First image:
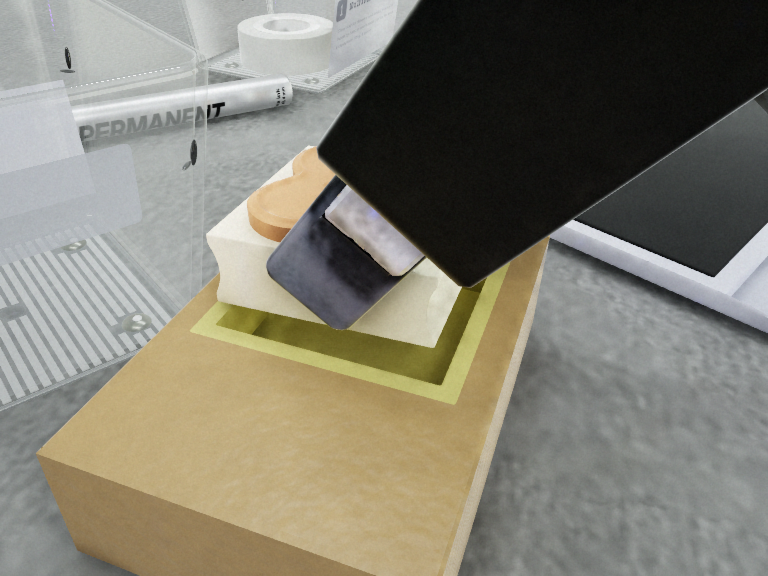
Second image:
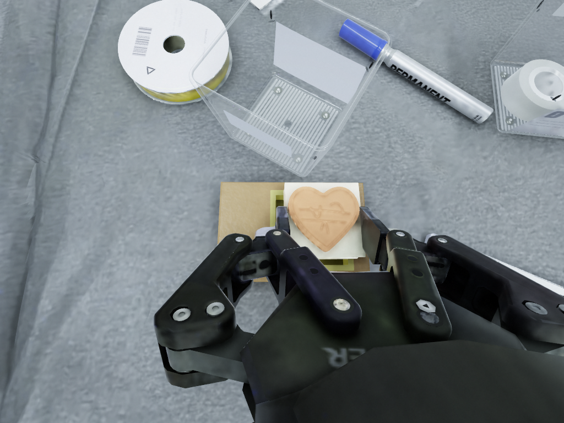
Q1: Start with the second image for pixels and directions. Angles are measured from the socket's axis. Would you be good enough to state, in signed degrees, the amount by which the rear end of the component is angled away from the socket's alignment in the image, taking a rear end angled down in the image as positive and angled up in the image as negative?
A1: -2°
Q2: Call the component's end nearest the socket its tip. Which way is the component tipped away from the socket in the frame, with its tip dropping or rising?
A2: dropping
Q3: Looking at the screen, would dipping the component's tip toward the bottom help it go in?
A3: No
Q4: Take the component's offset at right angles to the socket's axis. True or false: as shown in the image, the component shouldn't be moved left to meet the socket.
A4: False
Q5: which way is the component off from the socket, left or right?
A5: right
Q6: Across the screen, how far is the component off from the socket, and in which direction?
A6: 6 mm to the right
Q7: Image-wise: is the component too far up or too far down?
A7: Too far up
